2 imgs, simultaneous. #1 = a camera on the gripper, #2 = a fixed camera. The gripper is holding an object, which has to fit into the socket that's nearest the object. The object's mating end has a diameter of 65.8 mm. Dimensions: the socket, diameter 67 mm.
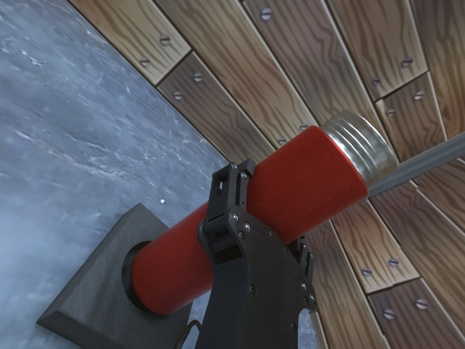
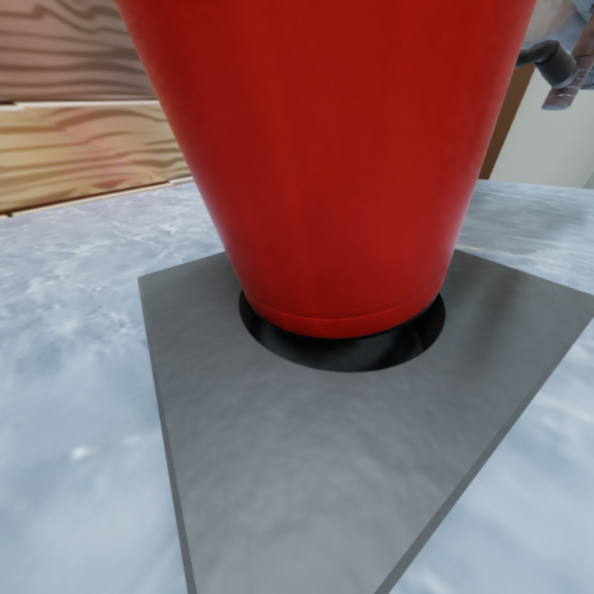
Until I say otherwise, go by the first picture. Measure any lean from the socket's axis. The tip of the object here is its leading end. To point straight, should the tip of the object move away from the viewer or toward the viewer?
away
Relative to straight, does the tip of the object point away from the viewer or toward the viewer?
toward
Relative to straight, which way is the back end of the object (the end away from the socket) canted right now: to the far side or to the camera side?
Far side
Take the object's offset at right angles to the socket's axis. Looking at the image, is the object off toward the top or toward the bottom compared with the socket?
It's off toward the bottom of the image.
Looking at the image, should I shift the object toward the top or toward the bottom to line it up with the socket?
Shift it toward the top of the image.
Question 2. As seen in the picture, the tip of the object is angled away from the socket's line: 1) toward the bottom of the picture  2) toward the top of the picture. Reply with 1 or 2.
1
